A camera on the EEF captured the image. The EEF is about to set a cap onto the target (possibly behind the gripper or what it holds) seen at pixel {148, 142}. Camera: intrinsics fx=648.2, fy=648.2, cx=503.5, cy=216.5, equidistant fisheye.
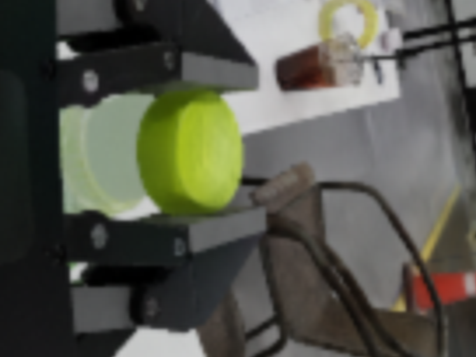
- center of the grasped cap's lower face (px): [176, 153]
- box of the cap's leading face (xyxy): [136, 91, 210, 216]
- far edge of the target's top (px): [174, 135]
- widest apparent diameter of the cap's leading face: 125 px
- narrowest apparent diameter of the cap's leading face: 75 px
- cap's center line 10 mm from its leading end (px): [207, 150]
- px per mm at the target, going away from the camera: 2.2
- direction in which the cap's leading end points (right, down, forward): [-0.99, 0.02, 0.16]
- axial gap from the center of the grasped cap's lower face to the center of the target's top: 4 mm
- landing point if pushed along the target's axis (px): [162, 157]
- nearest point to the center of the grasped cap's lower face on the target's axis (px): [162, 138]
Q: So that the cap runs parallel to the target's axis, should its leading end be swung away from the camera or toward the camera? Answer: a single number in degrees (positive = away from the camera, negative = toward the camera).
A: -7
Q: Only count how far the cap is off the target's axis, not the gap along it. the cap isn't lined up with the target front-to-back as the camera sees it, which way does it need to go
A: forward, toward the camera
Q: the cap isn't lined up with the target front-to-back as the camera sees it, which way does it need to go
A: forward, toward the camera
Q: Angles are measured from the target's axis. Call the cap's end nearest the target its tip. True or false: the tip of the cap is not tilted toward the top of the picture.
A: False
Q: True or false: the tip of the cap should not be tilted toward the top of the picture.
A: True
